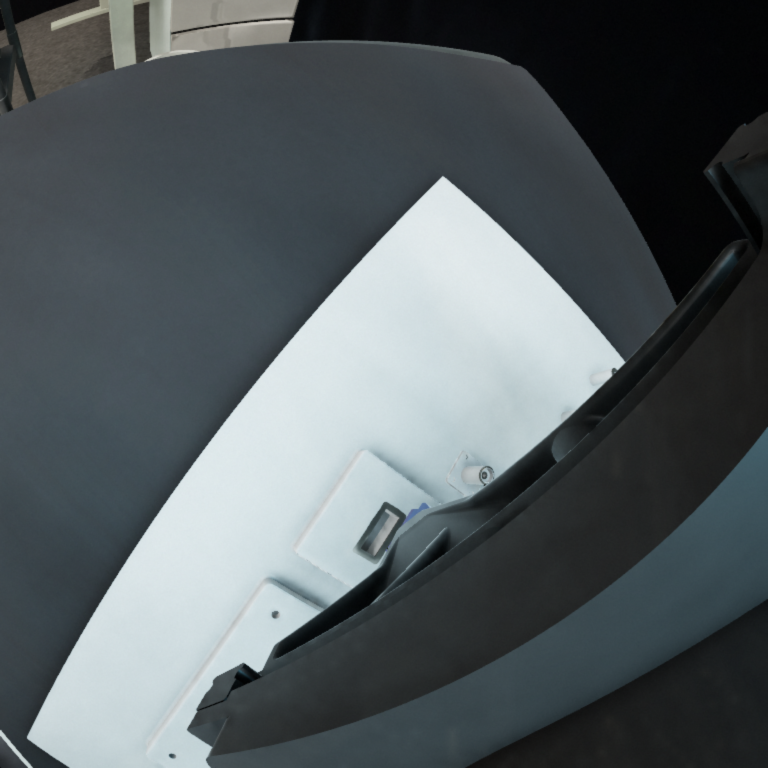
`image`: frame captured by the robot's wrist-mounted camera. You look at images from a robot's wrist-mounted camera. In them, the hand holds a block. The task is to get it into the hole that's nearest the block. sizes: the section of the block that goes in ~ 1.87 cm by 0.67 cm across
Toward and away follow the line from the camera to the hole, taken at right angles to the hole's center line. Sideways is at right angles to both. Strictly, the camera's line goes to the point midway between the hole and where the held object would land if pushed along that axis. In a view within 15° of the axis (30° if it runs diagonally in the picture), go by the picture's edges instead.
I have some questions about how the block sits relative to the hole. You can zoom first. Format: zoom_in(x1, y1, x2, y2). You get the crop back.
zoom_in(320, 470, 440, 590)
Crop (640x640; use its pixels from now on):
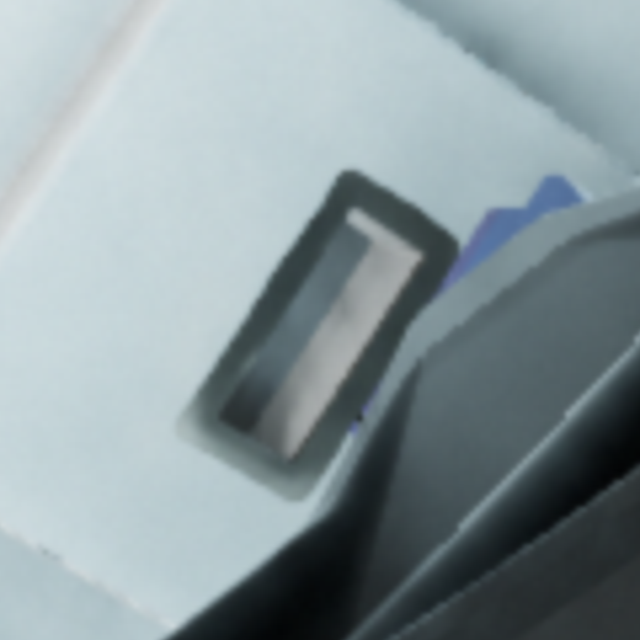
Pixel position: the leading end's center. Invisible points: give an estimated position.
[456, 345]
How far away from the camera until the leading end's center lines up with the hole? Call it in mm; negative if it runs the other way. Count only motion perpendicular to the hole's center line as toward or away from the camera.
-2.1
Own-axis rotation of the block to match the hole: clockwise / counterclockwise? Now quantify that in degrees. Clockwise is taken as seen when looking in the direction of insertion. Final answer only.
2° counterclockwise
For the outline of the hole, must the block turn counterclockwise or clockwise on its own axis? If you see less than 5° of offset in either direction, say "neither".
neither
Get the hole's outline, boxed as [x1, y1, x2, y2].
[214, 204, 428, 466]
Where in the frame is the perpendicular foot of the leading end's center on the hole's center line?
[413, 374]
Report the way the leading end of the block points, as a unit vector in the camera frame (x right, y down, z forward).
[-0.36, 0.30, 0.88]
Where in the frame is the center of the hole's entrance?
[323, 336]
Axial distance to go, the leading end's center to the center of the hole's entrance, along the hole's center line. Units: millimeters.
17.2 mm
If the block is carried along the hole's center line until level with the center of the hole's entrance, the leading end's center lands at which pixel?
[362, 310]
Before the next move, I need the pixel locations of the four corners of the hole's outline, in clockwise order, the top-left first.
[353, 204], [428, 255], [293, 466], [214, 418]
